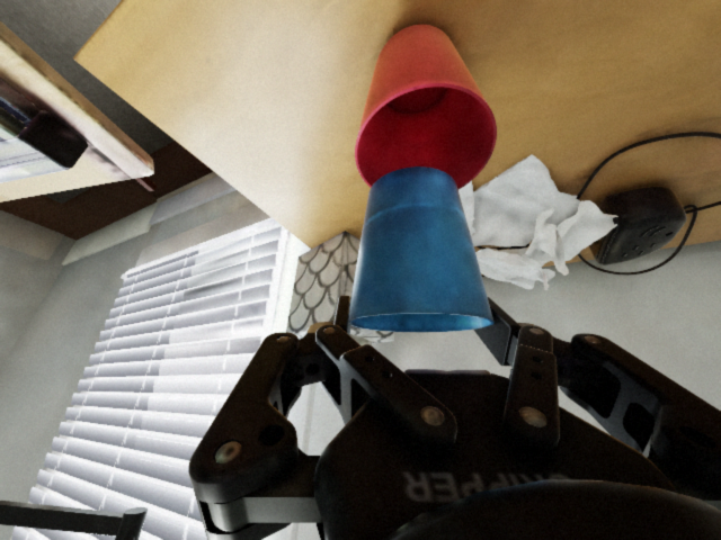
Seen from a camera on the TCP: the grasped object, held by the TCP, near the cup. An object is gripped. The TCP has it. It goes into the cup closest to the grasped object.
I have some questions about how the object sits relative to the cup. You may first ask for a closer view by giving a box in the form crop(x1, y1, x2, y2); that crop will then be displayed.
crop(300, 70, 670, 440)
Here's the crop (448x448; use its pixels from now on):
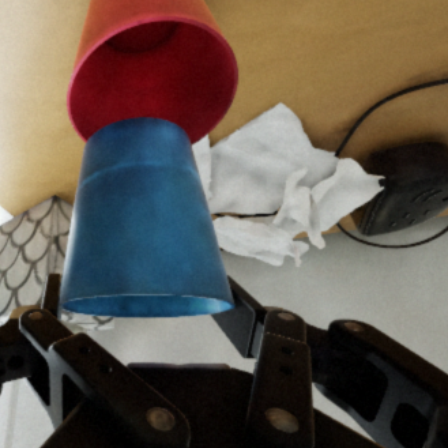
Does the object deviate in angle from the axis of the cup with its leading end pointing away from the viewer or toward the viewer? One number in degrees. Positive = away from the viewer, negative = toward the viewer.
-8
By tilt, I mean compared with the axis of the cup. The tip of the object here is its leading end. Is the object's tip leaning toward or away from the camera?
It's leaning toward the camera.
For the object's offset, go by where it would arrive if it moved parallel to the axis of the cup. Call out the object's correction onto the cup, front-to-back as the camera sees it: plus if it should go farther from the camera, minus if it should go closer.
-26.5 mm
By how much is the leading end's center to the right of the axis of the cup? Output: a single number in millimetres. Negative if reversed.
-8.2
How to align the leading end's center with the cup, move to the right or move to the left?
Right
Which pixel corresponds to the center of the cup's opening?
(148, 104)
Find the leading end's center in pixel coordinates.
(135, 152)
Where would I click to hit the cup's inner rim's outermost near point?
(144, 22)
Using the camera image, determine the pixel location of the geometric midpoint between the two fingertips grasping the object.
(132, 283)
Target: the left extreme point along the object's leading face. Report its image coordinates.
(84, 158)
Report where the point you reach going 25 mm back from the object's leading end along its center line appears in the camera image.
(136, 194)
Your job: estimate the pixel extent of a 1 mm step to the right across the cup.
2.2
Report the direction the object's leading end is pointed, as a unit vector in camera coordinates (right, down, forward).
[0.03, -0.95, 0.33]
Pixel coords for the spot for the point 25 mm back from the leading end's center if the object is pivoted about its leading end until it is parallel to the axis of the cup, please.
(137, 190)
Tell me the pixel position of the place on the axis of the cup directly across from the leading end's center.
(148, 111)
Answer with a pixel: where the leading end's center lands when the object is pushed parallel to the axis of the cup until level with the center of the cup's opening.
(134, 146)
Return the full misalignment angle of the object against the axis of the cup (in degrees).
8
